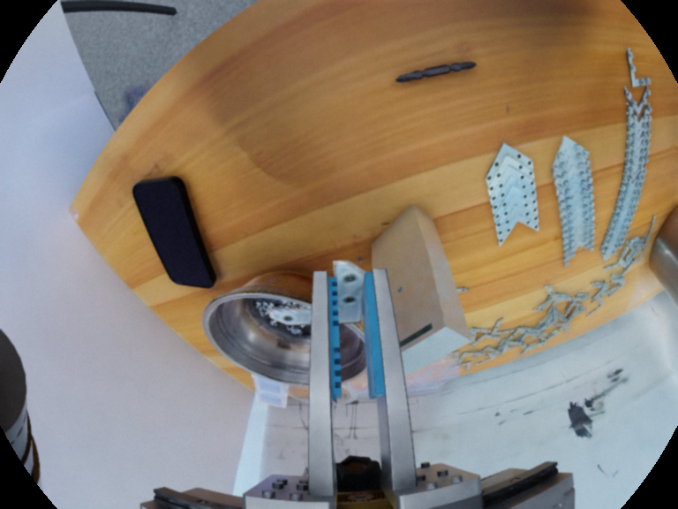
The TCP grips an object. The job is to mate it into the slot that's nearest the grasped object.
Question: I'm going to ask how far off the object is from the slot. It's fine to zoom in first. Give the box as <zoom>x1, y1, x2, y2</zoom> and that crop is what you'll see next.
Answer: <zoom>260, 240, 490, 470</zoom>
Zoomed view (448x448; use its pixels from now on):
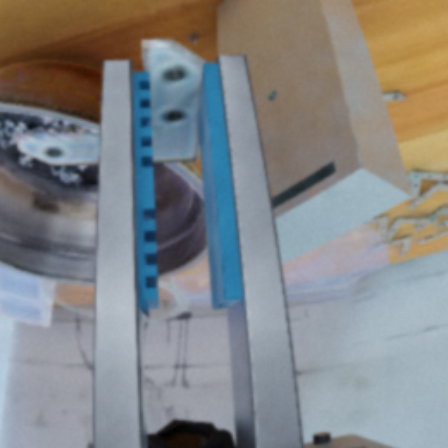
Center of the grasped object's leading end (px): (197, 158)
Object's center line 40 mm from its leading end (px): (74, 98)
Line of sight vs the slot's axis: 50.2 degrees
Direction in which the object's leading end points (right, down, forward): [0.72, 0.47, 0.52]
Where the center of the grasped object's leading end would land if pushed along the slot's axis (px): (286, 200)
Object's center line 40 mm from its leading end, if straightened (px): (63, 89)
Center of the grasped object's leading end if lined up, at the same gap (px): (194, 155)
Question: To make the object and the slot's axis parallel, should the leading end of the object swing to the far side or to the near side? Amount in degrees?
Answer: Near side, 13.3 degrees
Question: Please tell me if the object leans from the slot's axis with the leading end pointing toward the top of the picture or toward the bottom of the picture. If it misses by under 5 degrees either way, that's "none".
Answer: none
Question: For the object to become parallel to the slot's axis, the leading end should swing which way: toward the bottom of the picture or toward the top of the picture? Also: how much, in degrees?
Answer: Down, 0.9 degrees
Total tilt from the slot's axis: 13.4 degrees
